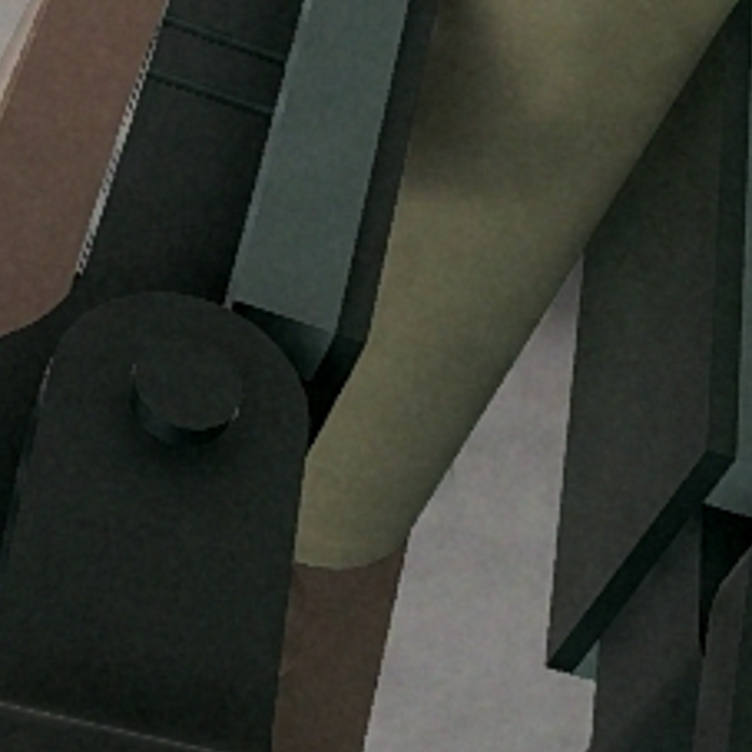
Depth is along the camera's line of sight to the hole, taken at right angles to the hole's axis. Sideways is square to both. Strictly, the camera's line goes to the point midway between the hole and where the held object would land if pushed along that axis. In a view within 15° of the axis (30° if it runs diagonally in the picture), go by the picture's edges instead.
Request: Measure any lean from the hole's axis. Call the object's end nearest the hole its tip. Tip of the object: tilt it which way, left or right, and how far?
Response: 7° to the left

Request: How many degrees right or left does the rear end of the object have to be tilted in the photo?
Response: 7° right.
